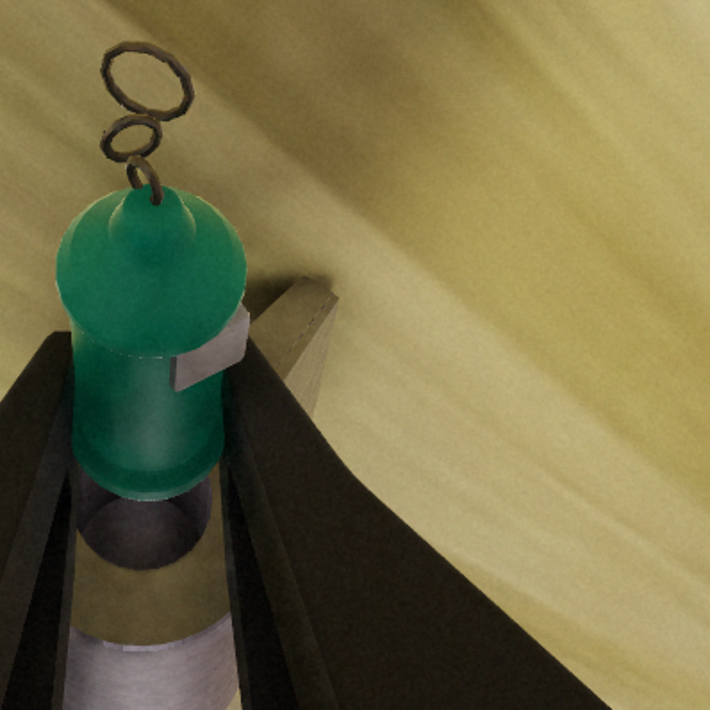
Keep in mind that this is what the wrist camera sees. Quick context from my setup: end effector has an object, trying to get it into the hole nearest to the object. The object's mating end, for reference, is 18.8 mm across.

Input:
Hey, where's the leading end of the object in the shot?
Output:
(147, 416)
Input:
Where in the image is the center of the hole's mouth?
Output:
(141, 494)
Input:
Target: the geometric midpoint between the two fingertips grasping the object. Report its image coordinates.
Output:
(147, 369)
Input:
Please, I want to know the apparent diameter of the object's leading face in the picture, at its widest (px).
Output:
163 px
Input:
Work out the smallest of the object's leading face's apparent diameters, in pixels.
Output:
161 px
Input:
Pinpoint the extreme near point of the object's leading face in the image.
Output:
(145, 503)
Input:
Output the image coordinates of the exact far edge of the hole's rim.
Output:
(143, 427)
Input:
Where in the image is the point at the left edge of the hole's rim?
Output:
(71, 492)
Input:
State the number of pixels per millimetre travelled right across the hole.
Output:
6.8
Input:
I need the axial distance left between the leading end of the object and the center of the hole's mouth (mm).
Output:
35 mm
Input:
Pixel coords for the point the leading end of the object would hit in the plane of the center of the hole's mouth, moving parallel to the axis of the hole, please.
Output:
(143, 558)
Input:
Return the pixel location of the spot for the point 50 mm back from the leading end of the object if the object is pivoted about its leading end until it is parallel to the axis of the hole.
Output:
(158, 81)
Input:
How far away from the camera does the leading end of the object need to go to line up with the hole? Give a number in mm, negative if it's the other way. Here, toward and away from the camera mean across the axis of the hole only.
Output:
9
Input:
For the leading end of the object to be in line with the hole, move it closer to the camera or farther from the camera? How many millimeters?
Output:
farther, 9 mm
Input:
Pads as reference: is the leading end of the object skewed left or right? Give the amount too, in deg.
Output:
left, 1°
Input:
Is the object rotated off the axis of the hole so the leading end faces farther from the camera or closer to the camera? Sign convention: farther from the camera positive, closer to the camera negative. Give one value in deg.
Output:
6
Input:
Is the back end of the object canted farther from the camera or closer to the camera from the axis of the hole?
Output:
closer
